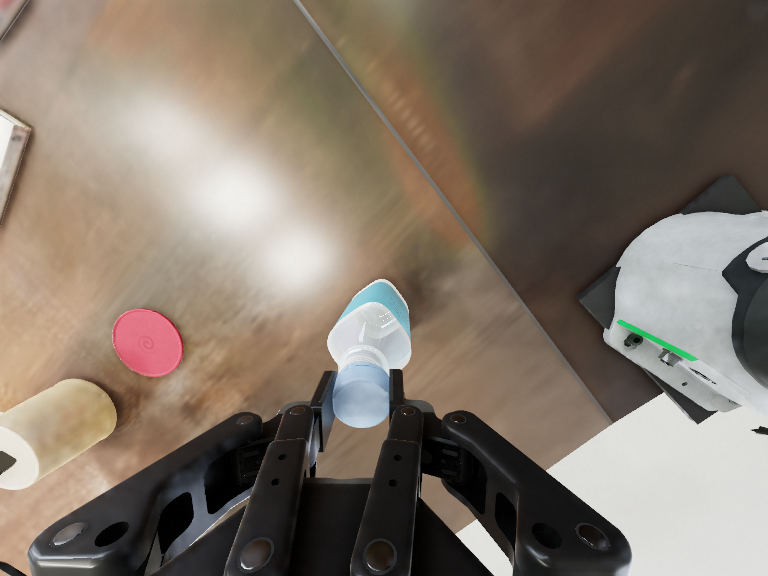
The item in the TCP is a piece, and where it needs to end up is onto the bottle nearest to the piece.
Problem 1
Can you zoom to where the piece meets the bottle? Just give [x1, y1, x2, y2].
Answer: [320, 320, 430, 430]
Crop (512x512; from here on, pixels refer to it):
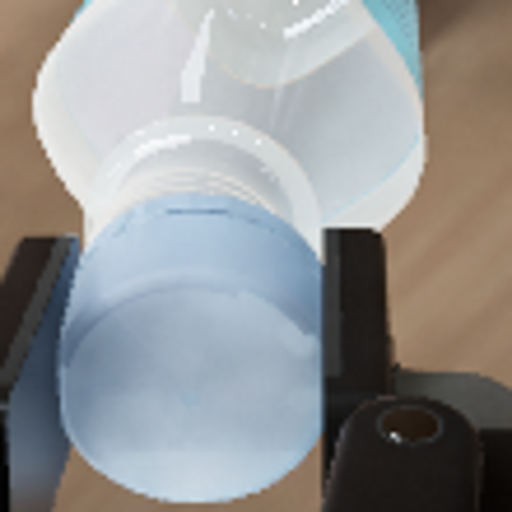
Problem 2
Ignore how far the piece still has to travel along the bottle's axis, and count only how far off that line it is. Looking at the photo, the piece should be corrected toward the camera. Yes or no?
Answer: No
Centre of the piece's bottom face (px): (201, 304)
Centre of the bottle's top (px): (184, 292)
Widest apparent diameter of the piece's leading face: 263 px
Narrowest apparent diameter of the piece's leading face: 222 px
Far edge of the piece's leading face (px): (173, 410)
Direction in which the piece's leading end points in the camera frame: [0.00, -0.31, 0.95]
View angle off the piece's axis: 36.3°
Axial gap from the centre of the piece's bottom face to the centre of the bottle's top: 7.5 mm
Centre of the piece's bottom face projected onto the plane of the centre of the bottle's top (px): (209, 272)
